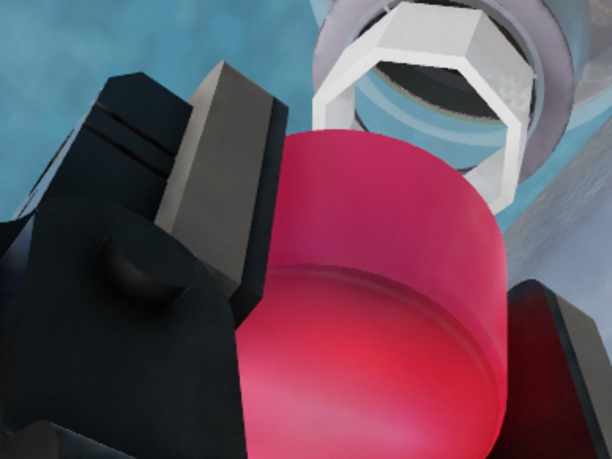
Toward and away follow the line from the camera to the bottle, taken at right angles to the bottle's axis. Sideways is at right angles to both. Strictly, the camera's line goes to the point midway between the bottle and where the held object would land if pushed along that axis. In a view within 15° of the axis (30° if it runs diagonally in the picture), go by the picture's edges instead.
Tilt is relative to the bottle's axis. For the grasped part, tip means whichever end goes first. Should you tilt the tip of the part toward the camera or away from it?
away
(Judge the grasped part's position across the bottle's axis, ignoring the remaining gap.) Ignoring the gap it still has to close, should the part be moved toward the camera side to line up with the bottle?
Yes
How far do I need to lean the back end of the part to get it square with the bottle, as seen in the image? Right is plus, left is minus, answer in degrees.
-8°
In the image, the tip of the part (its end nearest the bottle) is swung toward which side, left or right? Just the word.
left
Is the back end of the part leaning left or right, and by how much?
Right, 8°
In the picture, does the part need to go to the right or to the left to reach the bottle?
It needs to go to the right.
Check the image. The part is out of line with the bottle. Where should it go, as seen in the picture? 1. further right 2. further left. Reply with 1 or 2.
1
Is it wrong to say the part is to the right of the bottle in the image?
Yes
